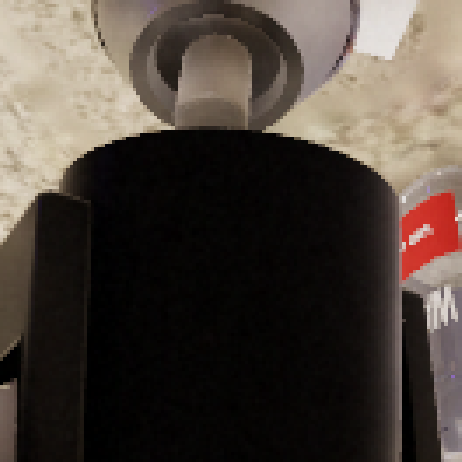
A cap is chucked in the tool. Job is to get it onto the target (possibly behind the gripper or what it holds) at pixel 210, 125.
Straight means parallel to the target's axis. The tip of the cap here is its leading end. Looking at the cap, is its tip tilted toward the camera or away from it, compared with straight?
toward
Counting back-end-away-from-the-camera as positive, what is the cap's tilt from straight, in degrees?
20 degrees
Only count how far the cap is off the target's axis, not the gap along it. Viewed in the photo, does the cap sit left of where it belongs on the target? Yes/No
No
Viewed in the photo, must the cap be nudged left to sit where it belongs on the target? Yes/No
Yes
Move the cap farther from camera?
No
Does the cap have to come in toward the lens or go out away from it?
in
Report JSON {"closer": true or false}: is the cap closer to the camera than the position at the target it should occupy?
{"closer": false}
